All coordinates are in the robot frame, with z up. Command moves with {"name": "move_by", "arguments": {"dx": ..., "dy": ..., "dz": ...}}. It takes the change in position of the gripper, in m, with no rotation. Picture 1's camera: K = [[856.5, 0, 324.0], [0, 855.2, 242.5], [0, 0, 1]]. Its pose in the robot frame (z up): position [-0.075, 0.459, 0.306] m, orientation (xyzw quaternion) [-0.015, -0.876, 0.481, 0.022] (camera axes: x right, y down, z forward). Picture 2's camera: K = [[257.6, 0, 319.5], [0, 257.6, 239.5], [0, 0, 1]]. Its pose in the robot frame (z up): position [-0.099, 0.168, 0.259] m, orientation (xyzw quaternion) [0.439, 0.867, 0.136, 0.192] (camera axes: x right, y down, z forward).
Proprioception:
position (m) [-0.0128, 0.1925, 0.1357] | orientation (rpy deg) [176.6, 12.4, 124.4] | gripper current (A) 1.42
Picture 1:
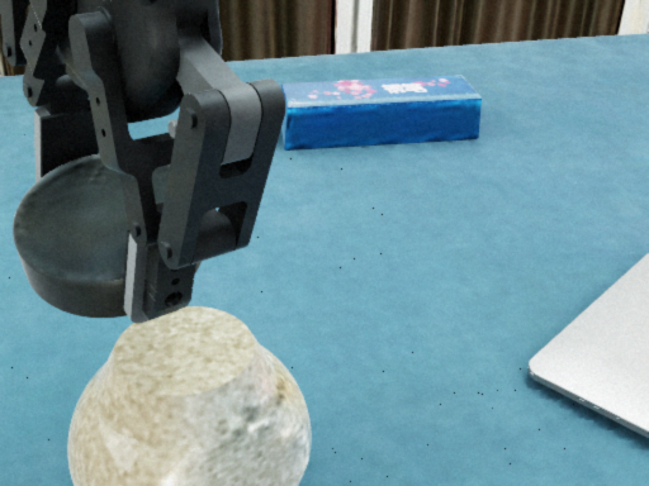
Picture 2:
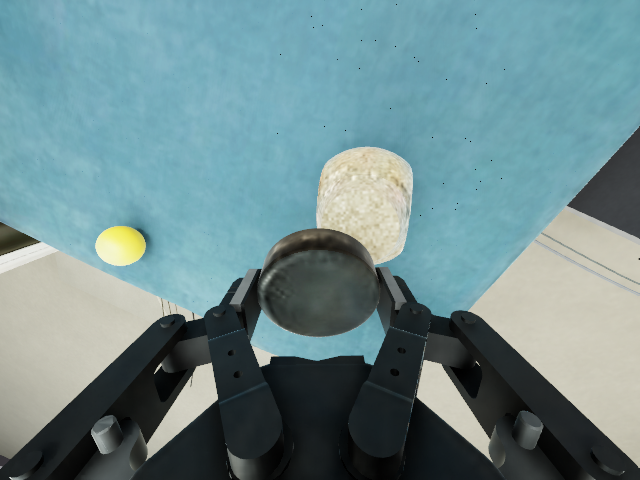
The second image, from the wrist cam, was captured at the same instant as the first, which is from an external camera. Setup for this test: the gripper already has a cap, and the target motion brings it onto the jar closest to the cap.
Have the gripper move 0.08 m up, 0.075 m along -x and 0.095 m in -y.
{"name": "move_by", "arguments": {"dx": -0.0750, "dy": -0.0950, "dz": 0.0800}}
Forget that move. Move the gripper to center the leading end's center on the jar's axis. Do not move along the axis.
{"name": "move_by", "arguments": {"dx": -0.0233, "dy": 0.0081, "dz": 0.0000}}
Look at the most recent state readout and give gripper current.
1.42 A
